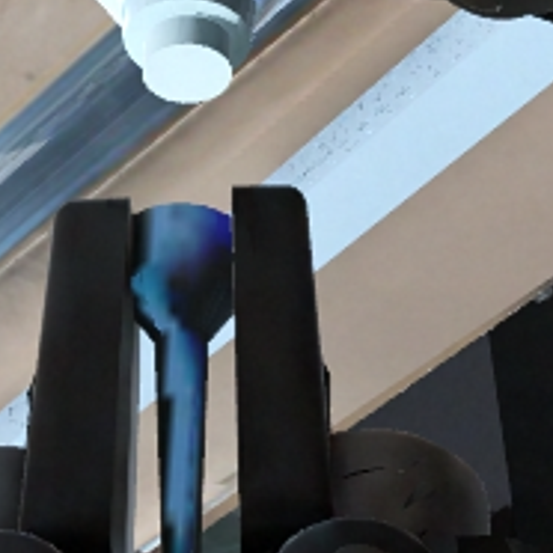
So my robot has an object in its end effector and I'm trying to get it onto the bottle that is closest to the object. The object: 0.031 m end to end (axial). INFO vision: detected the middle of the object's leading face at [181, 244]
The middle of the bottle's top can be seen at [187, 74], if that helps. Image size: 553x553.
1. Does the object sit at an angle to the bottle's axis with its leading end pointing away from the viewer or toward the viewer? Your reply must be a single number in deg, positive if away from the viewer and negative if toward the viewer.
-1
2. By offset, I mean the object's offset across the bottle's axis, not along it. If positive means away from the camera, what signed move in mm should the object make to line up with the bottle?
-1.9 mm
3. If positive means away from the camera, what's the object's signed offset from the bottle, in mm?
+1.9 mm
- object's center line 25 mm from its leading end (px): [176, 504]
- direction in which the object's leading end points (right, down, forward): [-0.02, -0.70, 0.72]
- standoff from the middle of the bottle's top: 19.0 mm
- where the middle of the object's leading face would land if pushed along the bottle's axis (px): [184, 86]
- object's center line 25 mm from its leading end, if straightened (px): [177, 502]
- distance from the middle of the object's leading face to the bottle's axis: 2.0 mm
